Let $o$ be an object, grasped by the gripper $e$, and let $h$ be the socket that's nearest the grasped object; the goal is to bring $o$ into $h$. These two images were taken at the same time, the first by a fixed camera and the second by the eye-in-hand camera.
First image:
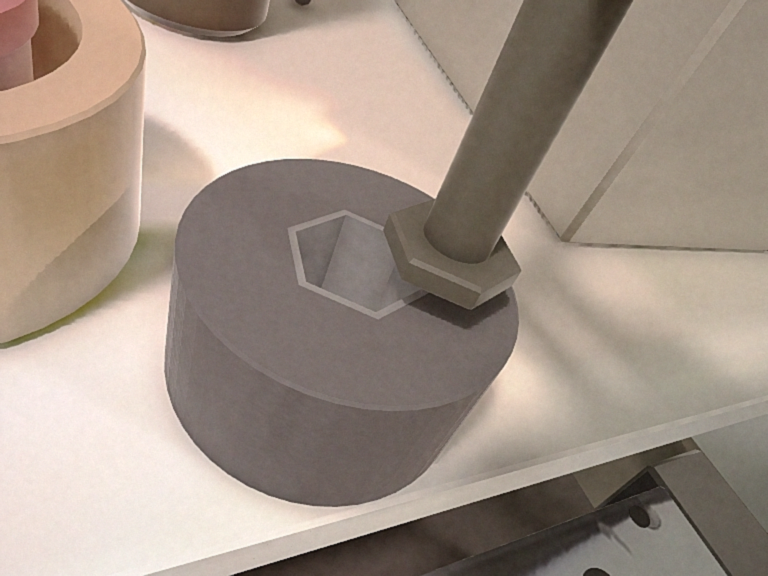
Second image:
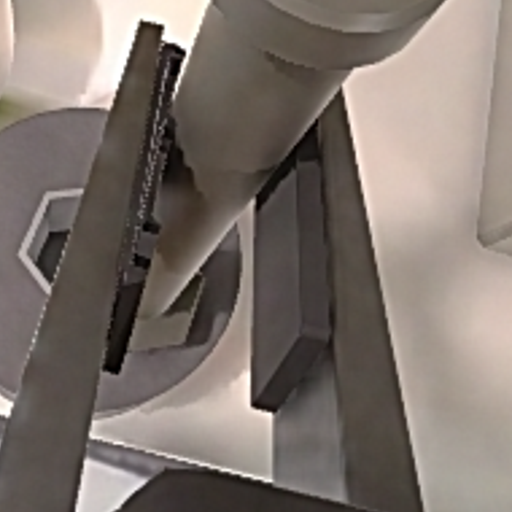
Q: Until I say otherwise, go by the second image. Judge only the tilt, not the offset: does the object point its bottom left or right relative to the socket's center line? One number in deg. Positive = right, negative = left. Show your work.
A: Bottom at [137, 292]
50 mm back along its center line: [173, 234]
If it were straight, that would be at [169, 238]
The difference has a component of 3.6 px right
At about 4.96 px/mm, that's 3.6 / 4.96 = 0.7 mm
Its upper end leans asin(0.7 / 50) = 1° that way, so its bottom points left
Answer: -1
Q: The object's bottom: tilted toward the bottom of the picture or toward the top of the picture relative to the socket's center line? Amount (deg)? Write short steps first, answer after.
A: Bottom at [137, 292]
50 mm back along its center line: [173, 234]
If it were straight, that would be at [169, 238]
The difference has a component of 3.9 px toward the top of the picture
At about 4.84 px/mm, that's 3.9 / 4.84 = 0.8 mm
Its upper end leans asin(0.8 / 50) = 1° that way, so its bottom points toward the bottom of the picture
Answer: Down, 1°
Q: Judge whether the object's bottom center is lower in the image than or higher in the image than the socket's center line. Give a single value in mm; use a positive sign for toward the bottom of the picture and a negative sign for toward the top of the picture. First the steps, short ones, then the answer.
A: Bottom at [137, 292], socket at [88, 245]
Gap along the axis ≈ 10.1 mm
Pushed straight in, it lands at [133, 300]
Its miss has a component of 53.6 px toward the bottom of the picture
Scale that way ≈ 3.53 px/mm
Offset = 53.6 / 3.53 = 15.2 mm
Answer: 15.2
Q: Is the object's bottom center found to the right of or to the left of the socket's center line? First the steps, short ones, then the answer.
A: Bottom at [137, 292], socket at [88, 245]
Gap along the axis ≈ 10.1 mm
Pushed straight in, it lands at [133, 300]
Its miss has a component of 44.5 px right
Scale that way ≈ 3.57 px/mm
Offset = 44.5 / 3.57 = 12.5 mm
Answer: Right
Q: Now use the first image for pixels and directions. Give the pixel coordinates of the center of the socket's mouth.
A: [359, 259]
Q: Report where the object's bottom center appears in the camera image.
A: [446, 261]
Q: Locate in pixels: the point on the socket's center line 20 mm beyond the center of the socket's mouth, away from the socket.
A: [383, 197]
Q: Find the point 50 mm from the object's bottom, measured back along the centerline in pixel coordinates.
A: [546, 65]
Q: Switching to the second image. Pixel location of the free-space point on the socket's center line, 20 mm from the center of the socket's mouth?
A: [93, 224]
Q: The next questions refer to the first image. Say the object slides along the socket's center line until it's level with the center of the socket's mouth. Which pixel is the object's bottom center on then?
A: [431, 289]
